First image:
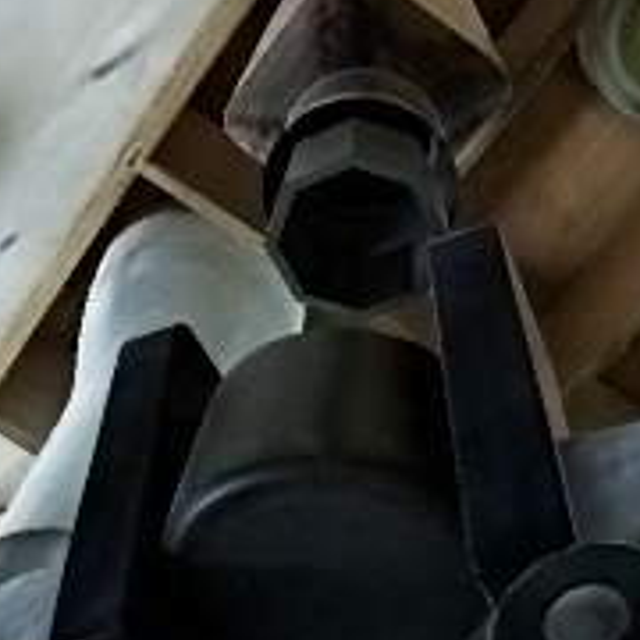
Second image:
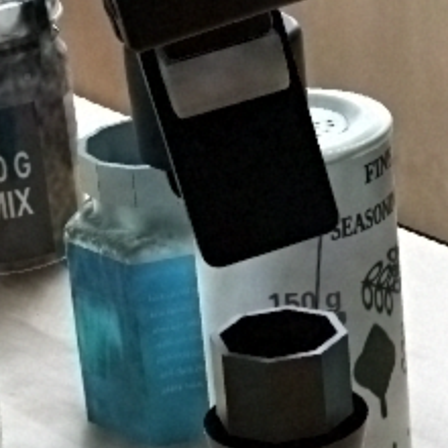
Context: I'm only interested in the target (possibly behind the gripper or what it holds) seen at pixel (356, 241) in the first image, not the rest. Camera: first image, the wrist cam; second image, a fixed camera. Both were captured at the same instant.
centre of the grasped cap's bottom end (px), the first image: (345, 448)
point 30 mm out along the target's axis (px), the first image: (346, 382)
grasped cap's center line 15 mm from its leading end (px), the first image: (334, 562)
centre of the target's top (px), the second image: (278, 333)
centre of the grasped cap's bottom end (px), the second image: (224, 144)
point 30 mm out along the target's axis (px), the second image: (263, 157)
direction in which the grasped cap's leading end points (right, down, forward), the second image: [0.06, 0.93, 0.37]
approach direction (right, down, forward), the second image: [0.04, 0.92, 0.39]
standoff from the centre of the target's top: 32 mm
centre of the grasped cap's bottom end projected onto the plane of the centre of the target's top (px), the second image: (241, 333)
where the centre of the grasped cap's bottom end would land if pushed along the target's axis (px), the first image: (356, 285)
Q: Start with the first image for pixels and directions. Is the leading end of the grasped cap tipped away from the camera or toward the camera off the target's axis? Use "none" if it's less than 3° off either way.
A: none
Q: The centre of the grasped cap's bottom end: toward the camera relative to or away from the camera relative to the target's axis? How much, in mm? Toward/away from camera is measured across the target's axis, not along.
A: away, 6 mm
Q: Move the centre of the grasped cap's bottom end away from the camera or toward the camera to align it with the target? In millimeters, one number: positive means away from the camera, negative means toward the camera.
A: -6
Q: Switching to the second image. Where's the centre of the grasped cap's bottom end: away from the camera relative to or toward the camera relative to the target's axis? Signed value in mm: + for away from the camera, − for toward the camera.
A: 1
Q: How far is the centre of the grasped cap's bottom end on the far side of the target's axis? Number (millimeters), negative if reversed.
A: 1
